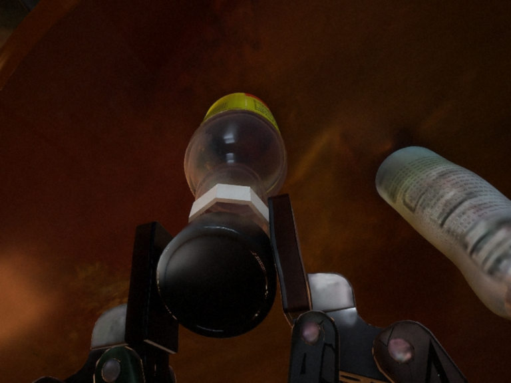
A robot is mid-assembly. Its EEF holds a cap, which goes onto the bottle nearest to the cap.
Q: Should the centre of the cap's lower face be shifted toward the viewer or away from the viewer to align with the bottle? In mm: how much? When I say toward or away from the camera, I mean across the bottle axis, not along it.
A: 7 mm toward
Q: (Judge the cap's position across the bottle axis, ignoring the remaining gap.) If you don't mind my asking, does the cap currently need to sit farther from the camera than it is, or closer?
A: closer
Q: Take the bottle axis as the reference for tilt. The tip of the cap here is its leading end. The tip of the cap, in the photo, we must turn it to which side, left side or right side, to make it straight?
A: left
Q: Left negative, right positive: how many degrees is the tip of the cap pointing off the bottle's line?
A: 6.7°
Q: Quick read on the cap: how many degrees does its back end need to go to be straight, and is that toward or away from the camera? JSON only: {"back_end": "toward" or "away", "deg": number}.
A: {"back_end": "away", "deg": 8.5}
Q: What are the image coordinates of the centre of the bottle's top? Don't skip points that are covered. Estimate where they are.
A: (228, 237)
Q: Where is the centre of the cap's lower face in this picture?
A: (224, 261)
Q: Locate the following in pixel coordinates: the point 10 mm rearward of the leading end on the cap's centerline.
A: (219, 274)
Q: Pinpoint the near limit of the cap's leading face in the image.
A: (229, 210)
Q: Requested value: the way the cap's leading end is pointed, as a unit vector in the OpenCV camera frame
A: [0.07, -0.20, 0.98]
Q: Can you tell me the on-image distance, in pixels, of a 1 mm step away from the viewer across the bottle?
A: 2.6
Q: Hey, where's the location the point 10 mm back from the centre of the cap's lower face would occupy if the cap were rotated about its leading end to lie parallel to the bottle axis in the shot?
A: (222, 278)
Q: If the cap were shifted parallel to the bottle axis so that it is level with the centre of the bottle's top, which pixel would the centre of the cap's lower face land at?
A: (224, 254)
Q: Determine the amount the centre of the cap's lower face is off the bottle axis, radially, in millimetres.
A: 7
